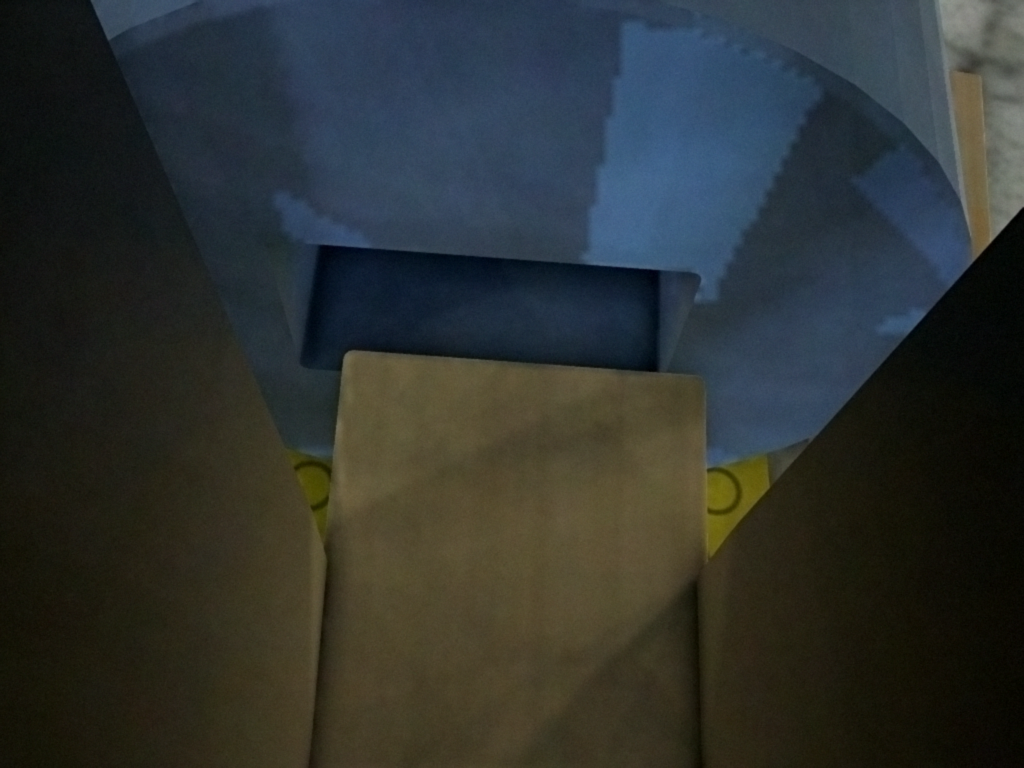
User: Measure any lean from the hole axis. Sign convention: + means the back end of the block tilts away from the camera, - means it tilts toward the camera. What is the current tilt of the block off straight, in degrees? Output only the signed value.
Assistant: +5.4
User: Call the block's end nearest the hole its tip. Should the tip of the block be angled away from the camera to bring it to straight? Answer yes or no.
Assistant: yes
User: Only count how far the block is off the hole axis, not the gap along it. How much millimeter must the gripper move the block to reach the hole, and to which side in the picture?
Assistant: 3 mm to the left
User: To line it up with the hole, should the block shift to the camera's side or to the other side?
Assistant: the other side
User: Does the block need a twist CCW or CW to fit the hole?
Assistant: It needs a 2.6° twist CCW.
